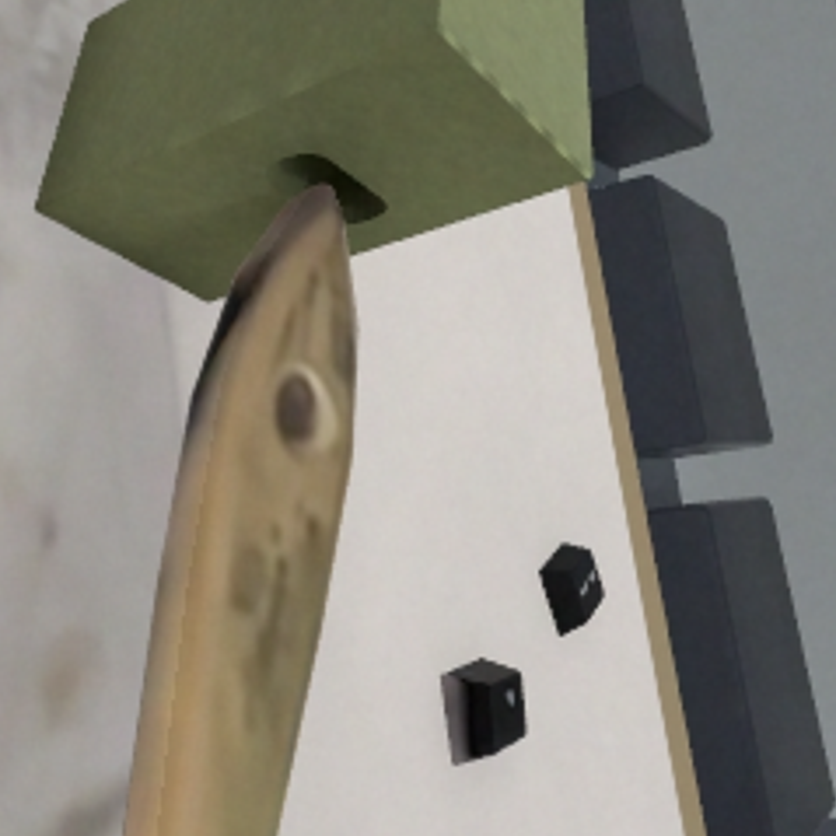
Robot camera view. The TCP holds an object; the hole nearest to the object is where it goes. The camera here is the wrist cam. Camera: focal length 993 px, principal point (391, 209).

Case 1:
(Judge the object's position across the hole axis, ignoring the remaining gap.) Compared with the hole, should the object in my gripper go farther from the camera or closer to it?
It should go farther from the camera.
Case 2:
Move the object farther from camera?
Yes
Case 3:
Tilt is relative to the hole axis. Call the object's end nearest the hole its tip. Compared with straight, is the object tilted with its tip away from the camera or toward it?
It's tilted with its tip away from the camera.
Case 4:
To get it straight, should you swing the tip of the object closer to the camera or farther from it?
closer
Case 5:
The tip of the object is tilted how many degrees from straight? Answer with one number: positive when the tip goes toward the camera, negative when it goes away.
-4°
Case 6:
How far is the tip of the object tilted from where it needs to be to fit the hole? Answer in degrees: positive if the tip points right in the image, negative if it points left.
+2°
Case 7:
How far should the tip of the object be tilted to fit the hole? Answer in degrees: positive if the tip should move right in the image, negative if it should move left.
-2°
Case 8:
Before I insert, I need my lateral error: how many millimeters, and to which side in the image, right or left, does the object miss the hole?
1 mm, left
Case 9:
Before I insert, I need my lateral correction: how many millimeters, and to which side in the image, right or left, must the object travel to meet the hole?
1 mm, right
